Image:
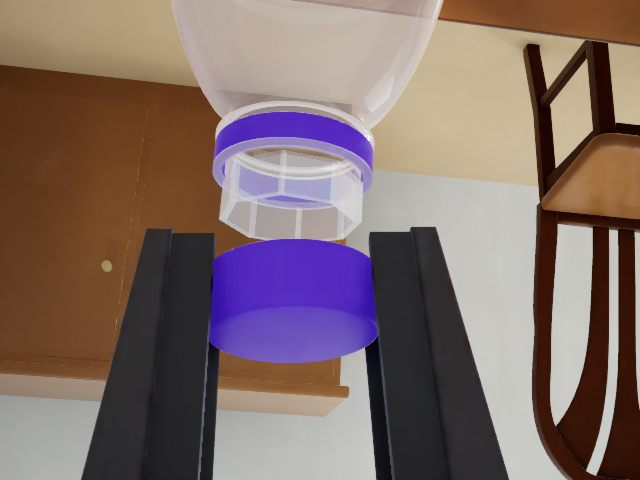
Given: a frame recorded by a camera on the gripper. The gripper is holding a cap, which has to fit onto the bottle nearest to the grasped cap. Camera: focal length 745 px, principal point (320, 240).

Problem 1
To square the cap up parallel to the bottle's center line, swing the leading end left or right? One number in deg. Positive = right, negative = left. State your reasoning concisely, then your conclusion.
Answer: Leading end at (292, 277)
10 mm back along its center line: (292, 328)
If it were straight, that would be at (288, 330)
The difference has a component of 4.0 px right
At about 5.49 px/mm, that's 4.0 / 5.49 = 0.7 mm
Its back end leans asin(0.7 / 10) = 4° that way, so its leading end points left
Answer: 4

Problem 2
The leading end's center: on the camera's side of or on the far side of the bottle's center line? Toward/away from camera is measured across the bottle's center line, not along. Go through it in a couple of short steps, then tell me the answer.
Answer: Leading end at (292, 277), bottle at (289, 220)
Gap along the axis ≈ 11.0 mm
Pushed straight on, it lands at (295, 222)
Its miss has a component of 1.8 px away from the camera
Scale that way ≈ 1.88 px/mm
Offset = 1.8 / 1.88 = 1.0 mm
Answer: far side

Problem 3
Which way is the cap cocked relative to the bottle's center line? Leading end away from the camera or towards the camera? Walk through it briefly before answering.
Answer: If it were straight, the cap would be seen about 73° from end-on
It's seen about 66° from end-on
Its back end leans 73 - 66 = 7° towards the camera, so its leading end points away from the camera
Answer: away

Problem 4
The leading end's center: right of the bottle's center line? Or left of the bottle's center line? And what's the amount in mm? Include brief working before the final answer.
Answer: Leading end at (292, 277), bottle at (289, 220)
Gap along the axis ≈ 11.0 mm
Pushed straight on, it lands at (295, 222)
Its miss has a component of 6.4 px right
Scale that way ≈ 5.21 px/mm
Offset = 6.4 / 5.21 = 1.2 mm
Answer: right, 1.2 mm
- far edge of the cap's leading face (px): (290, 310)
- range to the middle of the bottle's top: 14.3 cm
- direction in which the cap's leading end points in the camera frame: [-0.03, -0.89, 0.46]
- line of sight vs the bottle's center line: 69°
